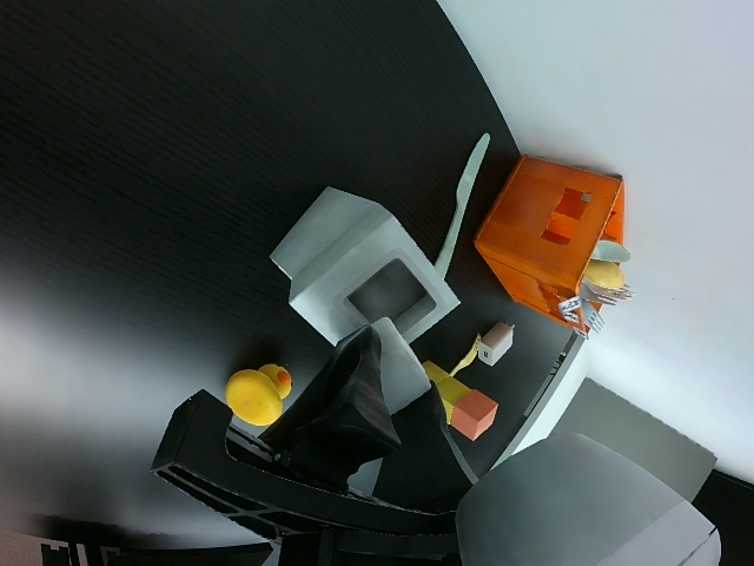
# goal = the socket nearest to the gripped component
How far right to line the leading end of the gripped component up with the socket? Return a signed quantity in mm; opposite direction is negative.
16.7
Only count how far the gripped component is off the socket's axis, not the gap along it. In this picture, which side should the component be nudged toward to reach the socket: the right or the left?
It should be nudged toward the right.
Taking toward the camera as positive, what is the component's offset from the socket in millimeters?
-19.3 mm
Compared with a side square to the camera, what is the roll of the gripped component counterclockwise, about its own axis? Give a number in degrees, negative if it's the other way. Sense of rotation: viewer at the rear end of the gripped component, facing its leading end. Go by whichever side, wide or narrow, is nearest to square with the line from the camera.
12
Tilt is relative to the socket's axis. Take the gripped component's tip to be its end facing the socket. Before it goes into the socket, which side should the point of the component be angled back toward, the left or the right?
It should be angled back toward the right.
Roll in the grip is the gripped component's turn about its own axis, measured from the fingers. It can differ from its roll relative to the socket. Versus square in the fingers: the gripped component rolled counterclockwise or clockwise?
clockwise
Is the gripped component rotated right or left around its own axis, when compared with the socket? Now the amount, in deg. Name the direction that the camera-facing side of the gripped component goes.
7° right
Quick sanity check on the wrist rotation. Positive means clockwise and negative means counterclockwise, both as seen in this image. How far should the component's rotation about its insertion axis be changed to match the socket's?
-7°
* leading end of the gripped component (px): (375, 354)
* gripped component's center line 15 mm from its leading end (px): (382, 370)
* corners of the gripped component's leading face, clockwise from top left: (330, 349), (385, 312), (417, 358), (366, 391)
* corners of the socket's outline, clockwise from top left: (339, 302), (397, 254), (438, 305), (385, 347)
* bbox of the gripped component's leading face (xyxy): [330, 312, 417, 391]
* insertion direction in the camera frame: [-0.18, -0.37, 0.91]
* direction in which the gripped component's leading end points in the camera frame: [-0.23, -0.32, 0.92]
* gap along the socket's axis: 8.2 mm
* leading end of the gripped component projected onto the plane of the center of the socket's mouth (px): (372, 345)
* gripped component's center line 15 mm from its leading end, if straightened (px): (381, 371)
